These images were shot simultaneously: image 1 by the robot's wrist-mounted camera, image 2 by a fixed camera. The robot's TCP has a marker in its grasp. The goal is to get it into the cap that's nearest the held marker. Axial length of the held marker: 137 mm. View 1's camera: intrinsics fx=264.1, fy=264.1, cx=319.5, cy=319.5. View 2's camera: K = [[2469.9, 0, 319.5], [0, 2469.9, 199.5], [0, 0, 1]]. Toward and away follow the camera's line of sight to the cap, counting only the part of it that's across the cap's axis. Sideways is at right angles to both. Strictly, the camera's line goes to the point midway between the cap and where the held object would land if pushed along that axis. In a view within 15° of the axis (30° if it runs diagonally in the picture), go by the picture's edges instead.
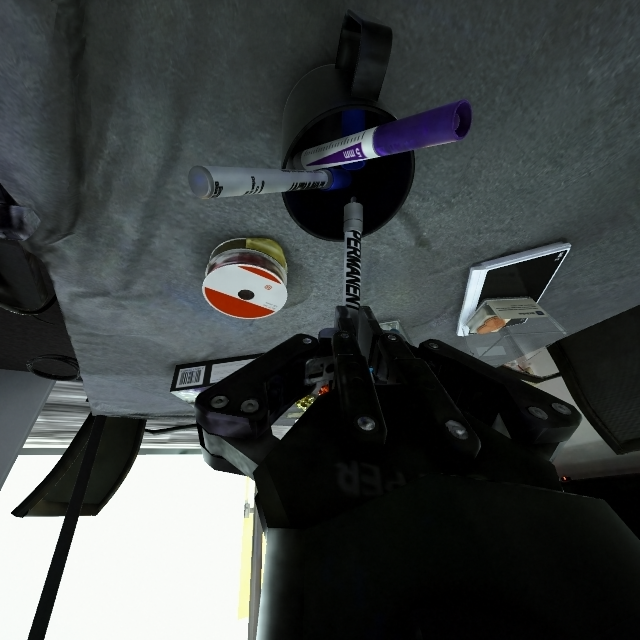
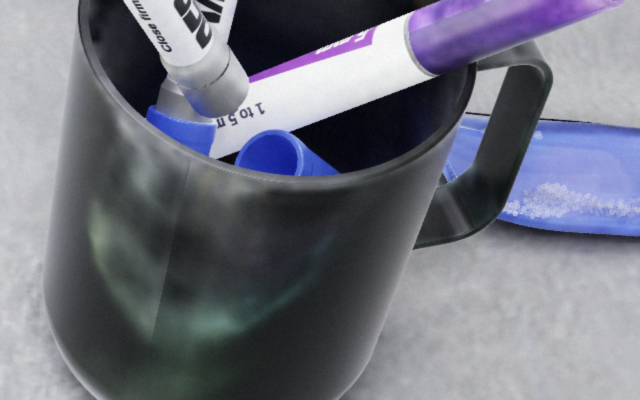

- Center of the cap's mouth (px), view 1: [353, 164]
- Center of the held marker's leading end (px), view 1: [353, 196]
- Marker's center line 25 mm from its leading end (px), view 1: [352, 231]
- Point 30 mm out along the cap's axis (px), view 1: [352, 208]
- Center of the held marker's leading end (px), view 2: [232, 110]
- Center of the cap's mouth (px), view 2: [268, 165]
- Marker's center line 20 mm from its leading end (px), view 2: [198, 59]
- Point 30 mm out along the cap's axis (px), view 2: [199, 116]
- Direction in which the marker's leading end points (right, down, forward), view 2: [0.31, 0.48, 0.82]
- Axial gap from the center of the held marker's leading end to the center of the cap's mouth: 0.0235 m
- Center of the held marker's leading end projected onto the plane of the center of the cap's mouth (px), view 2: [284, 149]
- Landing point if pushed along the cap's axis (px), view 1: [353, 161]
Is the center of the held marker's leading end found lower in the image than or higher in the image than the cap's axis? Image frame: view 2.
Higher
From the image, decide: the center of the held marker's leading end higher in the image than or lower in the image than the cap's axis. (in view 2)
Higher
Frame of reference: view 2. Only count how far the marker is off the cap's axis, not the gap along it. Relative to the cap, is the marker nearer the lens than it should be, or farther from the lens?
Nearer
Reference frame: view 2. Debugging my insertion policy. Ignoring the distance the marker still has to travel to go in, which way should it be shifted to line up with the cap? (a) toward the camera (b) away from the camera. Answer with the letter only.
b
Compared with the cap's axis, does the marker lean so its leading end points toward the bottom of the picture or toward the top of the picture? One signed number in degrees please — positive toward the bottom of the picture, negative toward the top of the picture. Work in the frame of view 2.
12
